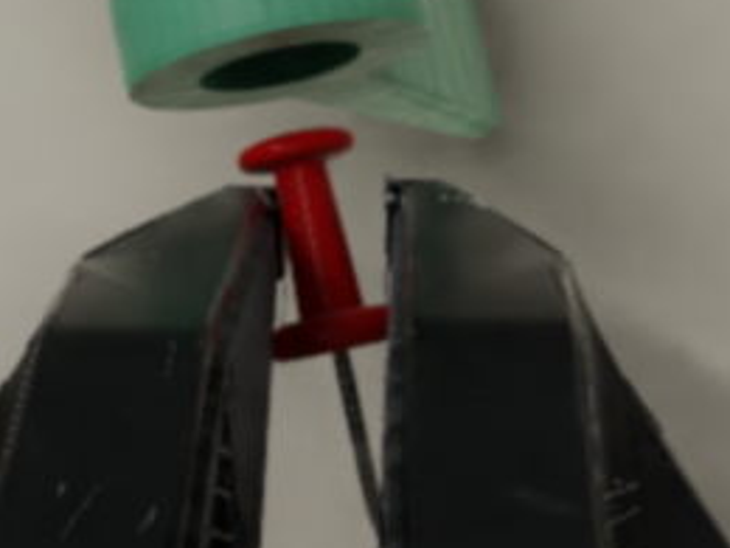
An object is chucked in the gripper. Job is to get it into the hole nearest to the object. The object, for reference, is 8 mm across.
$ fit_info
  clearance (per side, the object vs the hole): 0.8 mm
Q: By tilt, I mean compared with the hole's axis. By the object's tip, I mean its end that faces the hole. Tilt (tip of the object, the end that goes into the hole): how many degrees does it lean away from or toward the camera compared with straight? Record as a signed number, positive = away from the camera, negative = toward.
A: -4°
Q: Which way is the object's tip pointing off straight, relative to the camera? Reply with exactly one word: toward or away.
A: toward
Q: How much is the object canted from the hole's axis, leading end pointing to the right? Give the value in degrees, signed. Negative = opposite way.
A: 0
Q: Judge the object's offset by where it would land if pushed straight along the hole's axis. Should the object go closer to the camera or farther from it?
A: Closer
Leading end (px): x=292, y=133
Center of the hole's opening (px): x=279, y=67
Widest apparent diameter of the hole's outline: 166 px
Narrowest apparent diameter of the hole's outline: 37 px
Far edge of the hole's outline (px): x=283, y=84
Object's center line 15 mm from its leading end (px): x=348, y=389
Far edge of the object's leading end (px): x=293, y=139
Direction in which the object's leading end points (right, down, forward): [-0.21, -0.97, 0.15]
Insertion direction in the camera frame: [-0.20, -0.96, 0.21]
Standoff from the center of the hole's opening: 3 mm
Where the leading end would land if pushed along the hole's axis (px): x=280, y=76
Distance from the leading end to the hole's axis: 2 mm
